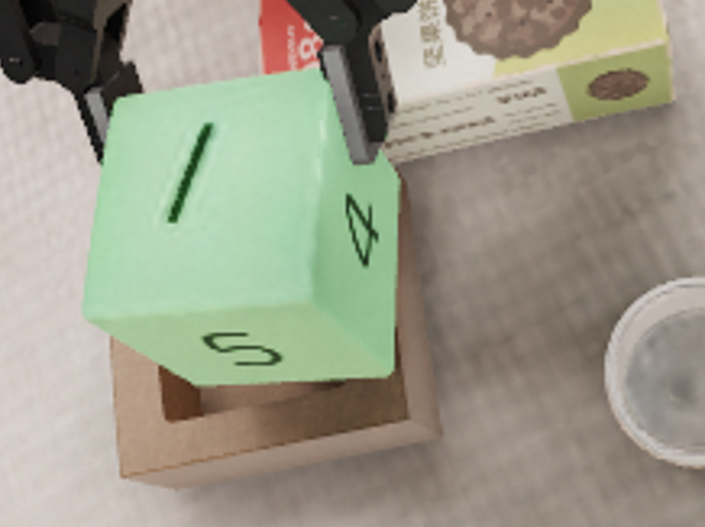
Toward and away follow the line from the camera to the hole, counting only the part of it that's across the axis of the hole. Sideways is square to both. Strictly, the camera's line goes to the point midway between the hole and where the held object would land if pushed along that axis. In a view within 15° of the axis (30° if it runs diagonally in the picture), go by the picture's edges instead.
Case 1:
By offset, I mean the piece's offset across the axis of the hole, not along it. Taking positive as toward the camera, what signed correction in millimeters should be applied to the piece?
-25.2 mm
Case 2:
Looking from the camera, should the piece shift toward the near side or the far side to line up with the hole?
Far side
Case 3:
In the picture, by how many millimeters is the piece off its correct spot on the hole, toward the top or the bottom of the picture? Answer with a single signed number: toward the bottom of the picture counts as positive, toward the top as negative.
-18.3 mm
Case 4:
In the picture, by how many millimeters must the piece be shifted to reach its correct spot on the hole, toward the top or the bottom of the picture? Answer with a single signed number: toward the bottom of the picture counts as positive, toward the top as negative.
+18.3 mm
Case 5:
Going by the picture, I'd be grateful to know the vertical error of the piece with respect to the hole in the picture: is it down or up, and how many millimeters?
Up, 18.3 mm
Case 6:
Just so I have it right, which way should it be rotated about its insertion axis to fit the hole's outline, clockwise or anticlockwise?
Anticlockwise
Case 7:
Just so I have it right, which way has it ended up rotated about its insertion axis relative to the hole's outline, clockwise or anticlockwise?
Clockwise
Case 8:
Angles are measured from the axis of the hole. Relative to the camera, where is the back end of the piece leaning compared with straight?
Away from the camera
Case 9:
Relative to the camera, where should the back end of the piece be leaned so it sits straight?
Toward the camera
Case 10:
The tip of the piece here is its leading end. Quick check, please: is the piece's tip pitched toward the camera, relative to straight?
Yes
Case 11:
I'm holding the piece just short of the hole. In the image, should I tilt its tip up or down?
Up
